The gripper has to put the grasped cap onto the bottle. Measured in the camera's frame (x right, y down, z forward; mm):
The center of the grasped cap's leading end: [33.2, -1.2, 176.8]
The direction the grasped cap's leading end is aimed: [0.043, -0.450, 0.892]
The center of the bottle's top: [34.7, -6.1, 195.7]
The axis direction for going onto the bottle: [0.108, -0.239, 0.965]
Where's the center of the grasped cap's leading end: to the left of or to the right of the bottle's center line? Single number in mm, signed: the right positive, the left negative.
1
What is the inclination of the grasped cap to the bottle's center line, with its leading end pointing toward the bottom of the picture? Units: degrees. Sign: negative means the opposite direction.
-12.9
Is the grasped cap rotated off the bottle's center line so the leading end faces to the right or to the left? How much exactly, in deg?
left, 3.6 degrees
